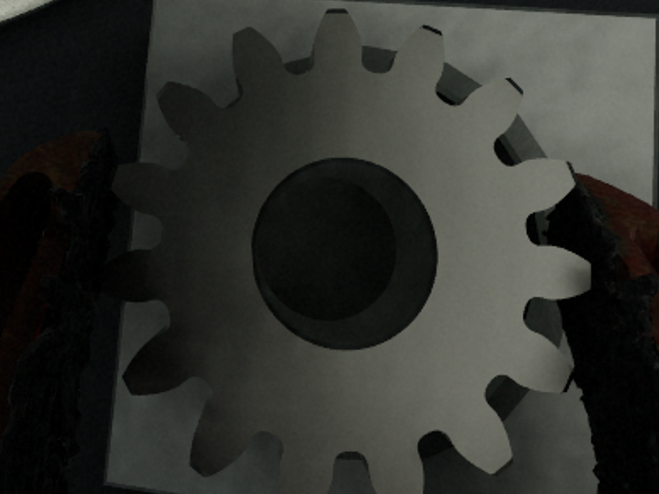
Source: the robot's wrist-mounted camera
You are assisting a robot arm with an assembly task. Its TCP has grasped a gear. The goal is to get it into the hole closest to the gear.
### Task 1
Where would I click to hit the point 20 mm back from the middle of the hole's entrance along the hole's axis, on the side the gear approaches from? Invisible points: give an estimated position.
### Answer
(350, 262)

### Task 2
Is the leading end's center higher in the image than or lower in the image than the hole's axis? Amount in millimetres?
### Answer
higher, 1 mm

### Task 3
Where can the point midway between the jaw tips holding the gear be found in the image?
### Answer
(333, 206)

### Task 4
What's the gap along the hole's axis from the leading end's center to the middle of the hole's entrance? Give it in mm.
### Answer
Unclear from nearly end-on: roughly 10 to 24 mm. A side view would help.

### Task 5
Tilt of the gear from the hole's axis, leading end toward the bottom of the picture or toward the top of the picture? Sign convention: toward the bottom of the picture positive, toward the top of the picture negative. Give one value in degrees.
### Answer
+3.8

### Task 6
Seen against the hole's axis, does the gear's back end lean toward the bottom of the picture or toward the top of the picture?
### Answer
up

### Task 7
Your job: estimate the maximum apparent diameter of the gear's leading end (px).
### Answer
400 px

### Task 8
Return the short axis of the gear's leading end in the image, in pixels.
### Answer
382 px

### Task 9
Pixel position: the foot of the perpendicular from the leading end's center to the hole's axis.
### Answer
(355, 257)

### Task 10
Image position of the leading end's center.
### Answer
(326, 247)

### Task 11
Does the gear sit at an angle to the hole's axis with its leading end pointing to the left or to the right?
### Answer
left

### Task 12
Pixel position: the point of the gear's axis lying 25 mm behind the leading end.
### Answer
(343, 251)

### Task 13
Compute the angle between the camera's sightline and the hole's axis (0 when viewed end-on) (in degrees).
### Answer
6.5°

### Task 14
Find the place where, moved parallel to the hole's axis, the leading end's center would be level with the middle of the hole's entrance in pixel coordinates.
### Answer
(340, 237)

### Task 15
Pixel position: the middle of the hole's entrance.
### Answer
(366, 246)
